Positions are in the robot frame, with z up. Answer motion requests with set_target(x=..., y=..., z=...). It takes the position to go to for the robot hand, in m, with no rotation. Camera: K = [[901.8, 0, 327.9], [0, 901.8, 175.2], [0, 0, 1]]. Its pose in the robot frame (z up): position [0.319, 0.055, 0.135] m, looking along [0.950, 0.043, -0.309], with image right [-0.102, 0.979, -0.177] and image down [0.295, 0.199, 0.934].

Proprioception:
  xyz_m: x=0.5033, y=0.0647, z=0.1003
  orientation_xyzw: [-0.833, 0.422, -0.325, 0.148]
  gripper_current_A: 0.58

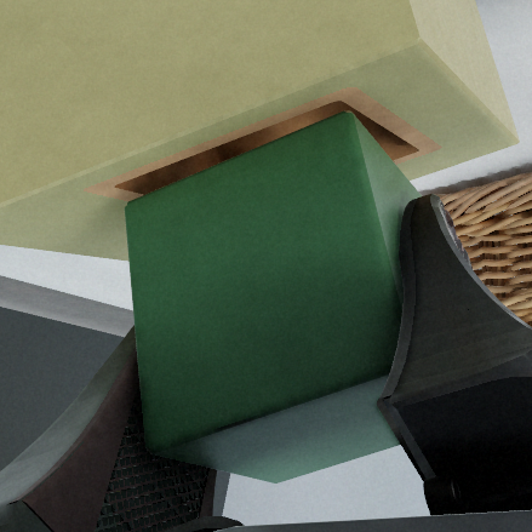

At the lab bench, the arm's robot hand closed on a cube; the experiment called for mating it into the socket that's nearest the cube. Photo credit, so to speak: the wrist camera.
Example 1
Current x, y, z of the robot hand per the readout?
x=0.5033, y=0.0647, z=0.1003
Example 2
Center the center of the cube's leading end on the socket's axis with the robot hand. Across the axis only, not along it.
set_target(x=0.5056, y=0.0647, z=0.1003)
